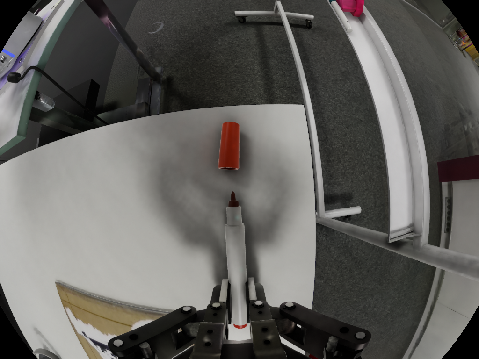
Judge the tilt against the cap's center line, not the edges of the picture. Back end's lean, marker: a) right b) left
a

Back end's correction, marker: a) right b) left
b

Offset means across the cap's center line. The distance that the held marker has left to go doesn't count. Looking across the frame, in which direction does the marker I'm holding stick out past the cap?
To the right.
